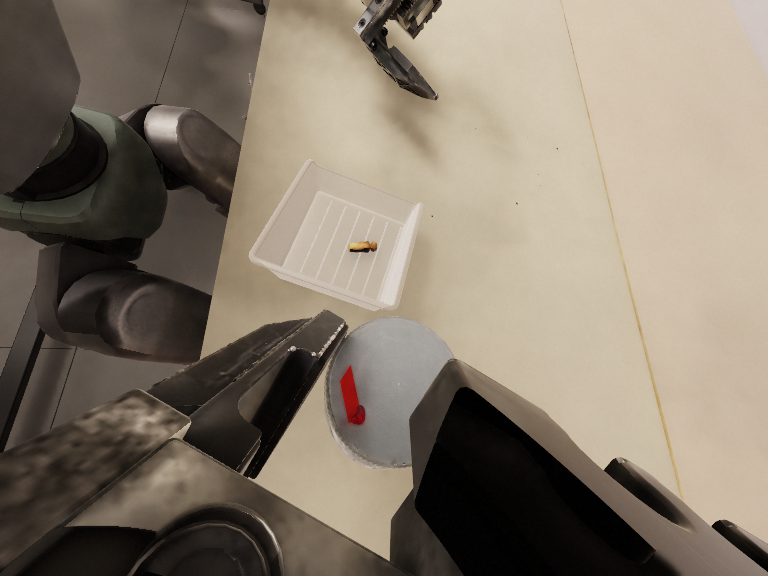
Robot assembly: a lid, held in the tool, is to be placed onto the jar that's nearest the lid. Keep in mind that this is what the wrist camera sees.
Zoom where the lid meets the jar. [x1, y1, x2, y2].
[230, 240, 520, 530]
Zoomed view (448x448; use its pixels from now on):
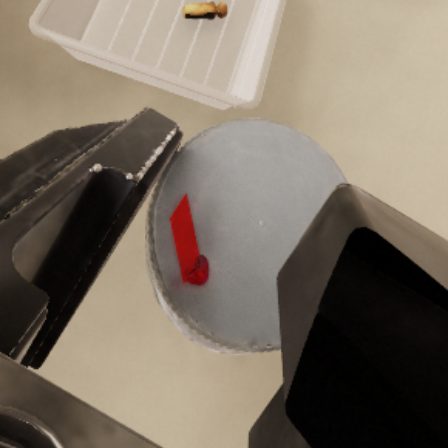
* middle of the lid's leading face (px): [251, 225]
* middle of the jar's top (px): [246, 257]
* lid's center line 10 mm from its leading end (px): [263, 222]
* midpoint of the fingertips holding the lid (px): [258, 216]
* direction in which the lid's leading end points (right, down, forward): [-0.24, 0.38, 0.89]
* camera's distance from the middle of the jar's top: 11.2 cm
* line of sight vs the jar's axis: 14 degrees
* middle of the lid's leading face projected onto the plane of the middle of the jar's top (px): [247, 223]
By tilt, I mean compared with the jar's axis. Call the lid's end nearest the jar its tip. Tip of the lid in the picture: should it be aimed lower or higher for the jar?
higher
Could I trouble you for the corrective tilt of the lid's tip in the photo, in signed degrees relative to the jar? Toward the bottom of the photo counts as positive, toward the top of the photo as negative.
-8°
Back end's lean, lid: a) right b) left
a
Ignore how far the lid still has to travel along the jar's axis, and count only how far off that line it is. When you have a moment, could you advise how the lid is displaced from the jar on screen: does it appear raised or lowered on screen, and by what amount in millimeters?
Raised, 8 mm
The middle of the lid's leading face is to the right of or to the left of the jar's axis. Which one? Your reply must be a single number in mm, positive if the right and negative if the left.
0
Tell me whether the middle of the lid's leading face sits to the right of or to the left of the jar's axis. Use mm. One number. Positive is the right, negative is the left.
0
